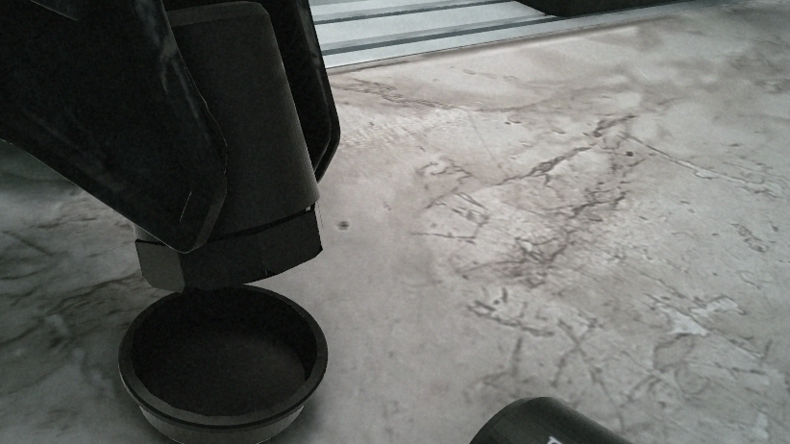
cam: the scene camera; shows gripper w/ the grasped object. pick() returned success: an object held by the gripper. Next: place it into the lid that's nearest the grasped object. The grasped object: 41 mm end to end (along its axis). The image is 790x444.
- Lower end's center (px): [239, 259]
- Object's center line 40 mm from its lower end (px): [187, 19]
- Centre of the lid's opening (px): [226, 345]
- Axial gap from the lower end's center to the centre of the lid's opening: 17.9 mm
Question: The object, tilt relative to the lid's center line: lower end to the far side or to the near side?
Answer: Near side
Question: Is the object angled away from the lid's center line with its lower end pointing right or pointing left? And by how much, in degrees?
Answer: Right, 15°
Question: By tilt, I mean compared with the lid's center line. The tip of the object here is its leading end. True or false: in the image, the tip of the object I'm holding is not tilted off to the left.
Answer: True
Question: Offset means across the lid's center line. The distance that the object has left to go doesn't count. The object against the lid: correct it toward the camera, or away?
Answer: toward the camera
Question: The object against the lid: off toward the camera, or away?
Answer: away
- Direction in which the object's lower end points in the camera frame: [0.17, 0.97, 0.19]
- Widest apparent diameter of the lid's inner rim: 185 px
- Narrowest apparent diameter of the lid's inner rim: 128 px
